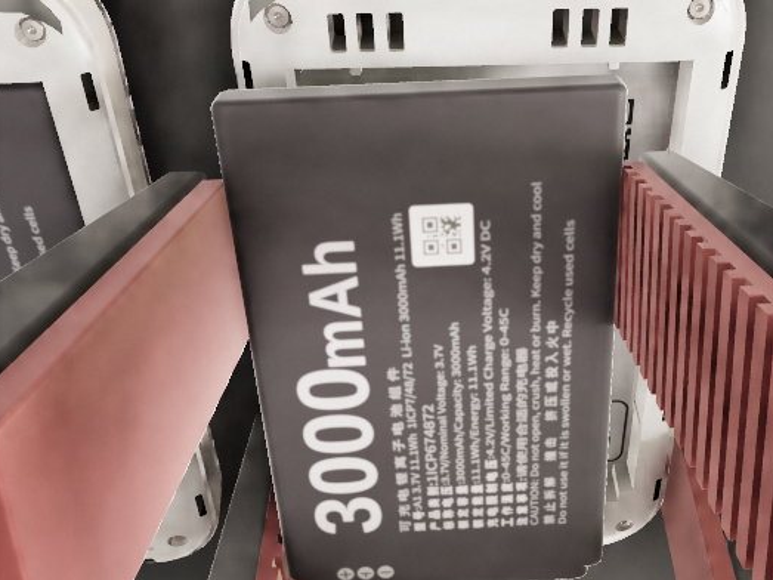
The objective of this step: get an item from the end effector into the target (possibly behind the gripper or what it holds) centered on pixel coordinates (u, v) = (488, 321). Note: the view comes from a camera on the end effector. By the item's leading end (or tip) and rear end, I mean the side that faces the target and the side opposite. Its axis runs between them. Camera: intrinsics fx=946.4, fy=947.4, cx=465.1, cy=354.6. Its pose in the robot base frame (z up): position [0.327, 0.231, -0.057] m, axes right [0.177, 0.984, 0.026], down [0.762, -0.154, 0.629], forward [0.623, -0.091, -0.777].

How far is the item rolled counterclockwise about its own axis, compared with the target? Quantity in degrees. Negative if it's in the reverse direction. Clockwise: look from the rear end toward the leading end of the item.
1

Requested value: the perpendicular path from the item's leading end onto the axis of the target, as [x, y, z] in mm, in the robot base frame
[1.1, 7.9, 0.0]

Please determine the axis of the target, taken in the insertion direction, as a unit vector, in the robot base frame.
[0.00, 0.00, -1.00]

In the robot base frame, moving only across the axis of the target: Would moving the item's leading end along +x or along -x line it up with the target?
+x

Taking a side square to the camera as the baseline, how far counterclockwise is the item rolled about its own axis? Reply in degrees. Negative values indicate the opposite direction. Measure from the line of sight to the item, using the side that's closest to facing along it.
1

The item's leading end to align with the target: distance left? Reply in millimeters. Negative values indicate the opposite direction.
-8.0

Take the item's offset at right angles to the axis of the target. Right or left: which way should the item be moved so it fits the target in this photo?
right

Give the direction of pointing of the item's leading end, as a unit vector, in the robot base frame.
[0.15, -0.05, -0.99]

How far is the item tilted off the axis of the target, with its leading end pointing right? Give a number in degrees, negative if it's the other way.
-1

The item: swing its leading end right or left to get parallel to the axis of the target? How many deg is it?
1° right

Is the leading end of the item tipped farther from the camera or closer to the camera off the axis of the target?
farther

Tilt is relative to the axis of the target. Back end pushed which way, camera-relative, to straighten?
Away from the camera.

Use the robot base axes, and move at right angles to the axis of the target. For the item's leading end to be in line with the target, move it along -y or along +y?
+y
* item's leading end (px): (434, 353)
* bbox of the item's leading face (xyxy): [217, 71, 619, 566]
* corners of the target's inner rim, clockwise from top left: (281, 65), (696, 55), (633, 499), (343, 507)
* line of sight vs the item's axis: 30°
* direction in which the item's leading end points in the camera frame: [-0.05, -0.50, 0.87]
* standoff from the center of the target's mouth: 6.8 mm
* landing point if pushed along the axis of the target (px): (434, 324)
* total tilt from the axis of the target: 9°
